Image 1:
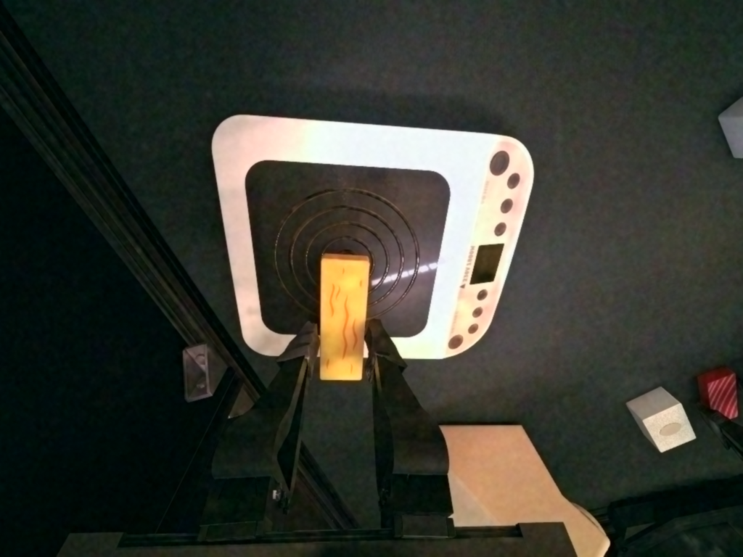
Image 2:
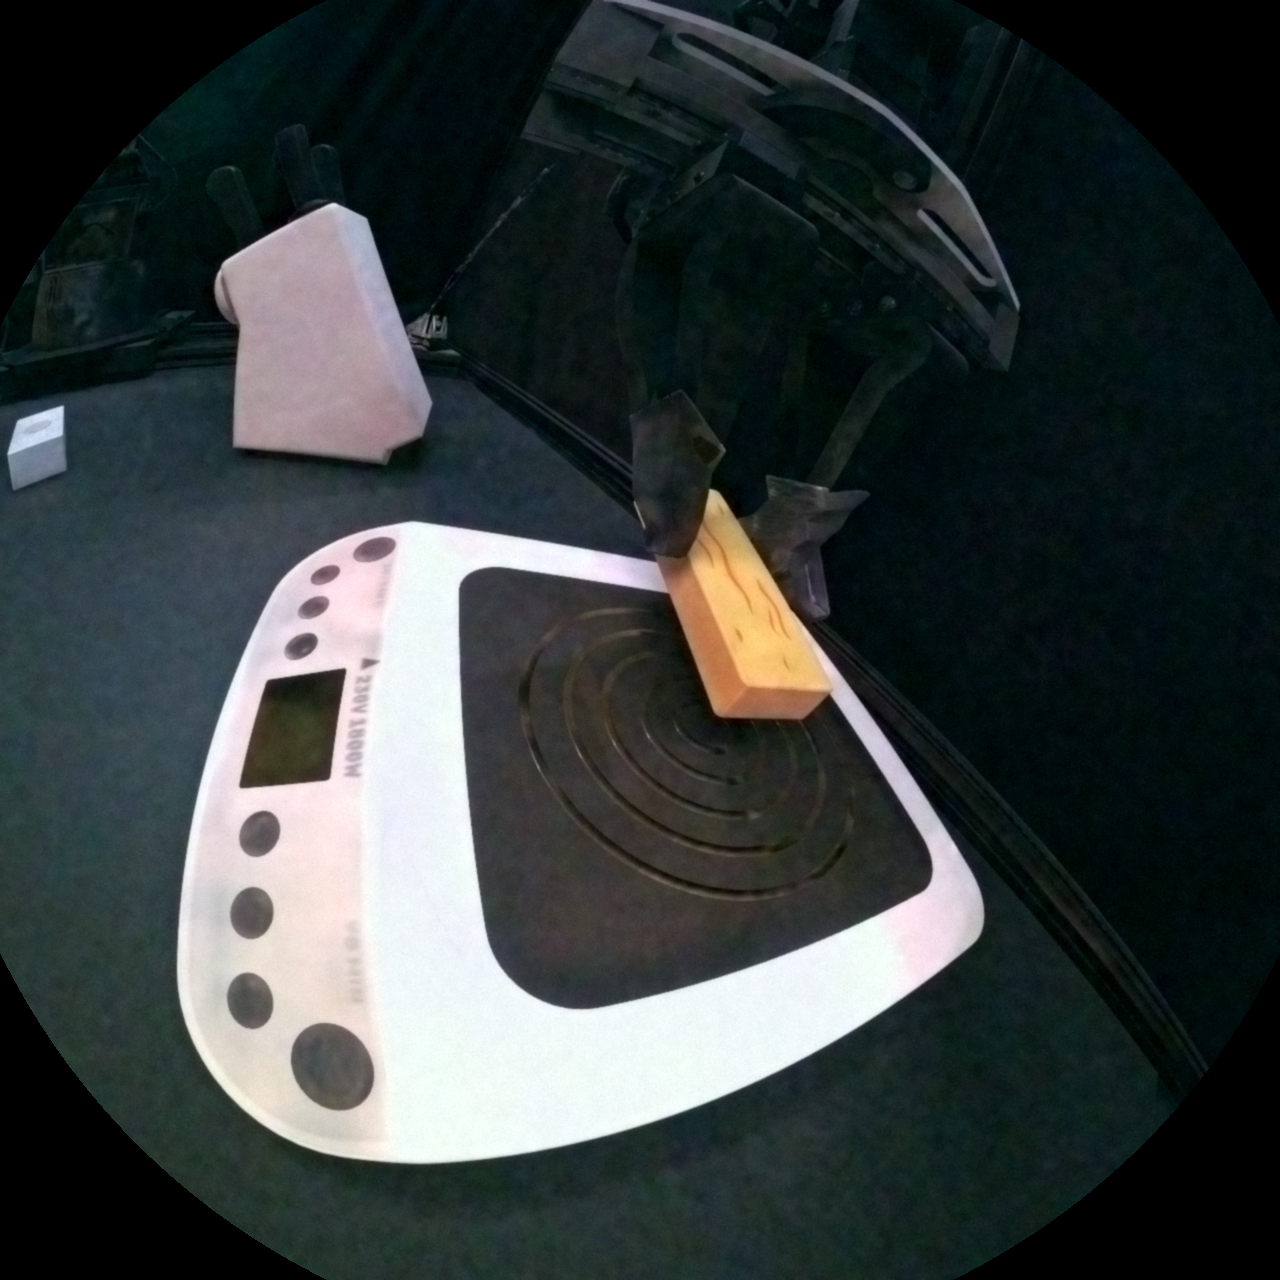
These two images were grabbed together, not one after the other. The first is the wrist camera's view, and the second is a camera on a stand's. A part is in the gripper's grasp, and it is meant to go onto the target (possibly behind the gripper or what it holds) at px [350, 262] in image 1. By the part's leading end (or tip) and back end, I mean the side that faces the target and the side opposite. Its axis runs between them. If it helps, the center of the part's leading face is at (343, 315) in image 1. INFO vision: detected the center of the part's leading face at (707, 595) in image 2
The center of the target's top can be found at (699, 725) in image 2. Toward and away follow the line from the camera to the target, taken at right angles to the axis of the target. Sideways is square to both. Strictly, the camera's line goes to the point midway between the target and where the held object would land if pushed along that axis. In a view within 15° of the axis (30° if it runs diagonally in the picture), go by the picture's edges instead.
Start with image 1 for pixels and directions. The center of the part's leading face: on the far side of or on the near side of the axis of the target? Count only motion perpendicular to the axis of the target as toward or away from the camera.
Far side
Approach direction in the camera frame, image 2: [-0.37, 0.75, 0.55]
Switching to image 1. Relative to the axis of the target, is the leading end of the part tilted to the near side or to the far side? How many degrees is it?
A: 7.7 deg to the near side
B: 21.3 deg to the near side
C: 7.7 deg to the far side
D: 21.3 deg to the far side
C
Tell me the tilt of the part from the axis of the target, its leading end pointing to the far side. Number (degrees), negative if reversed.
7.7
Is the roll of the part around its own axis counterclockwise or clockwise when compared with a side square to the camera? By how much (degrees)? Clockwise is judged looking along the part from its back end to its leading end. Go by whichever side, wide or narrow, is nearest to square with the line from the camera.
1.8 deg counterclockwise
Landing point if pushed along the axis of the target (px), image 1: (344, 297)
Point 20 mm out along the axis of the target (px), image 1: (350, 277)
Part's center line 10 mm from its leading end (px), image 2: (727, 566)
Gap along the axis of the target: 20.5 mm
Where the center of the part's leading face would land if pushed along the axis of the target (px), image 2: (674, 655)
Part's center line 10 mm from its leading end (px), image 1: (343, 323)
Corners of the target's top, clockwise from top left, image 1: (202, 110), (498, 132), (445, 359), (244, 356)
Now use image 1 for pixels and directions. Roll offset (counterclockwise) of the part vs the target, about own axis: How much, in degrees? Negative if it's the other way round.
-0.4
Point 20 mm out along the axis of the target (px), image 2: (739, 665)
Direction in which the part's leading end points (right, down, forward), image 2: [-0.40, 0.66, 0.64]
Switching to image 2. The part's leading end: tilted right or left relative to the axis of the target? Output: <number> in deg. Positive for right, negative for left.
-5.0
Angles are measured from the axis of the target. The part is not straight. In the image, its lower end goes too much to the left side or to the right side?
left
